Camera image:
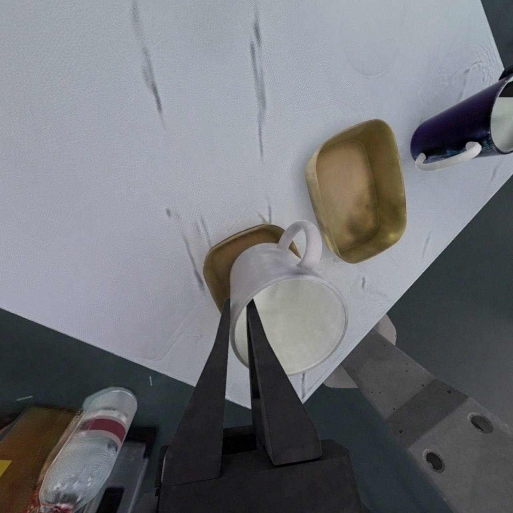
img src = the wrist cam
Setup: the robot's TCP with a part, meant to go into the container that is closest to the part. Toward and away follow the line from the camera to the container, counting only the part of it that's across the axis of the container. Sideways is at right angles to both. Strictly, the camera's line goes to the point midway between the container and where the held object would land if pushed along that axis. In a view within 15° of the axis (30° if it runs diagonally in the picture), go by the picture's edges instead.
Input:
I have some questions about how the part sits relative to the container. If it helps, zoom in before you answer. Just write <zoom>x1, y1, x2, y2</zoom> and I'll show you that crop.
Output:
<zoom>80, 110, 390, 420</zoom>
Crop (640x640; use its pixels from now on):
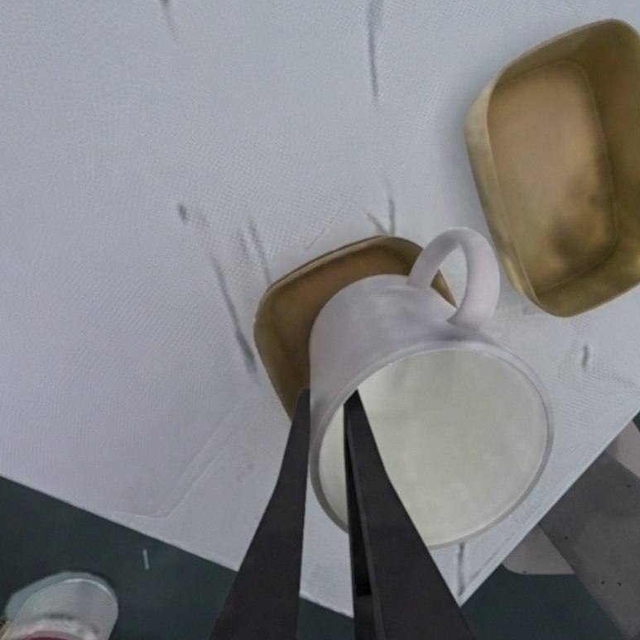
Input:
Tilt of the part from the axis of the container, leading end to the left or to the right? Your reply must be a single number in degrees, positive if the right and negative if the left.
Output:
4
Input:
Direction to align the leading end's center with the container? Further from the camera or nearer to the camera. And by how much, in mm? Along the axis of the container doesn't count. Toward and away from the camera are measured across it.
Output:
25.9 mm further
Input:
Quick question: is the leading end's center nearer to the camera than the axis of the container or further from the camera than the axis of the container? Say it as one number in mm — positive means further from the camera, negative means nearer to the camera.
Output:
-25.9
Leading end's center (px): (385, 347)
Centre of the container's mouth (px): (384, 384)
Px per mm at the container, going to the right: 1.6
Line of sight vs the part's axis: 27°
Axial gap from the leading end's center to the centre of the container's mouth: 9.5 mm
